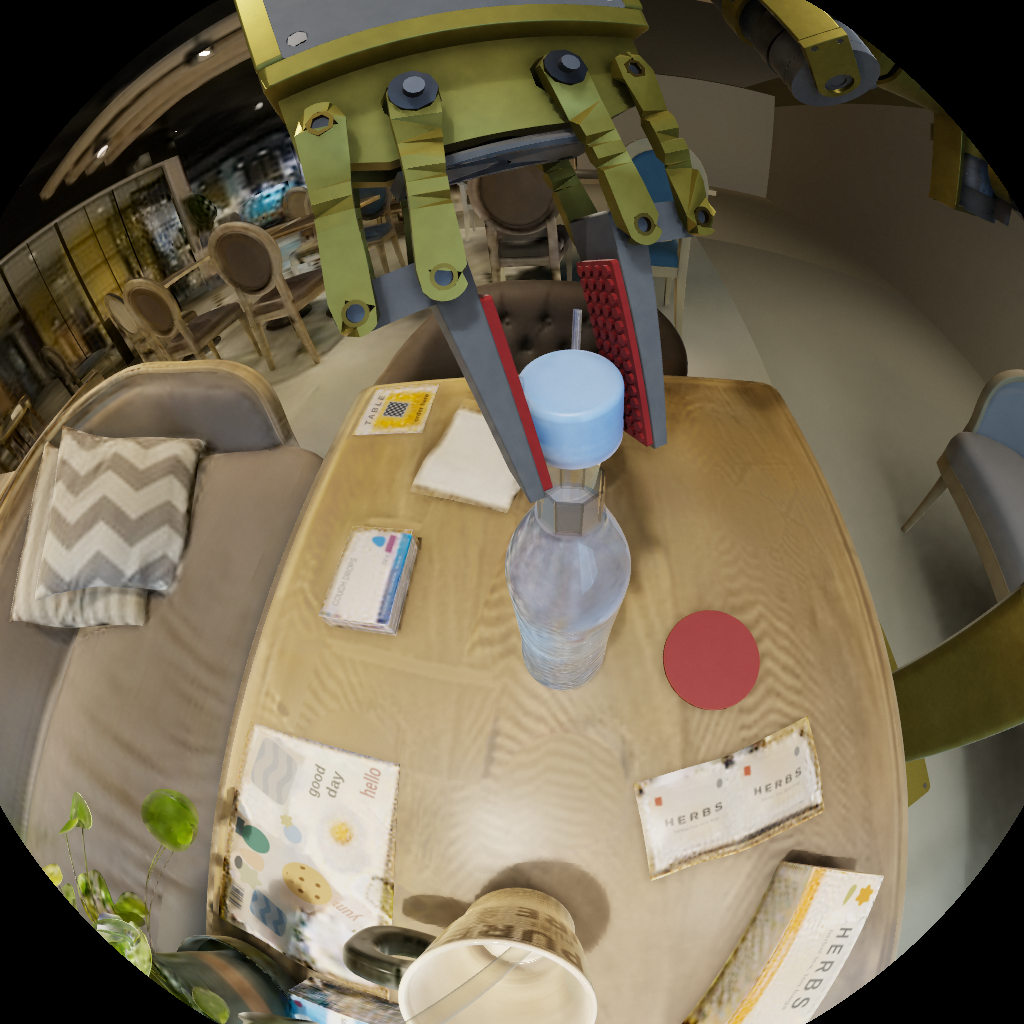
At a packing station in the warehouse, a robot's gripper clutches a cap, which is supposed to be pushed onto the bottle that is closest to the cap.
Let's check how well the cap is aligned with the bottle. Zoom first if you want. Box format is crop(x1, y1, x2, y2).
crop(440, 350, 640, 550)
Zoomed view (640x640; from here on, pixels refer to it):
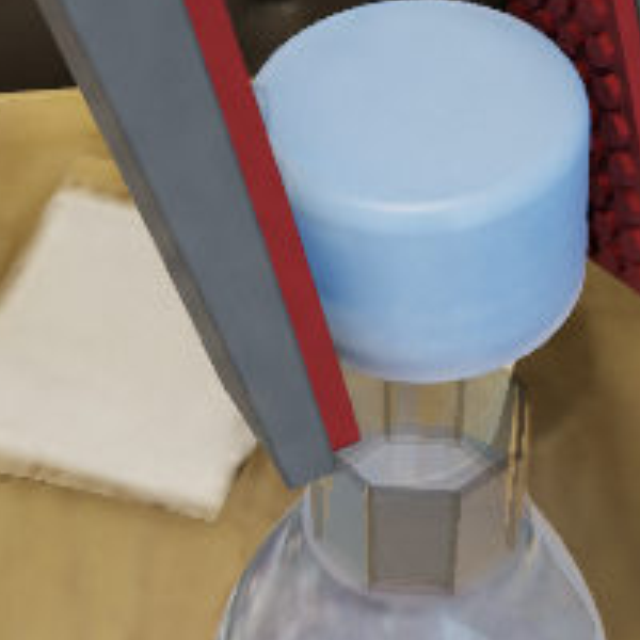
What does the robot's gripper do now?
Tilt the cap's back end 3° right and 7° away from the camera, pivoting on its lower end. Then push it straight on.
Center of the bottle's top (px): (419, 412)
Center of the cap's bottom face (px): (426, 261)
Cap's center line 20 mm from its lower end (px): (414, 113)
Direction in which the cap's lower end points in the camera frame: [0.16, 0.51, 0.84]
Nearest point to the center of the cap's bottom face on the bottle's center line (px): (422, 261)
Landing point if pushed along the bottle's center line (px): (423, 412)
